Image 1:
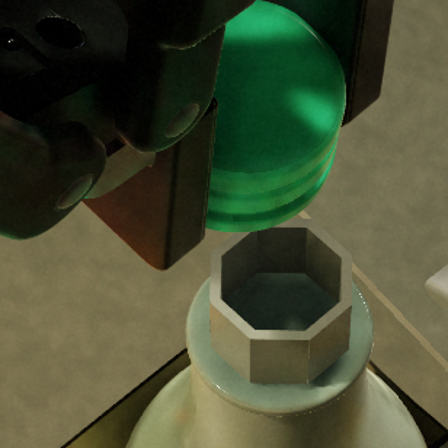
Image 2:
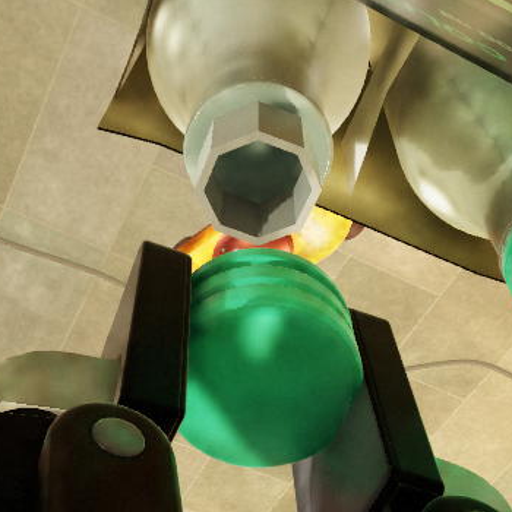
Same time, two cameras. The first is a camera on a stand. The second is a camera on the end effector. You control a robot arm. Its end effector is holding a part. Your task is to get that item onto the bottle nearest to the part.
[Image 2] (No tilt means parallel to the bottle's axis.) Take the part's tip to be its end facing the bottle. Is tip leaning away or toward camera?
away

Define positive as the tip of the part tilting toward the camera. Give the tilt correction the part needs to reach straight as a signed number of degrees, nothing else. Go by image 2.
7

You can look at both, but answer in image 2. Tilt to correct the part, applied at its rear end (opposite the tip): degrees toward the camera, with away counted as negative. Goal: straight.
-7°

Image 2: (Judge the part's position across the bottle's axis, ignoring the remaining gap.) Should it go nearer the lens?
Yes

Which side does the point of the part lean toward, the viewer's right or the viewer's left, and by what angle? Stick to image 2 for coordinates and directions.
The viewer's left, 2°

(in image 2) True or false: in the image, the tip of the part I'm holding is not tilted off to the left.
False
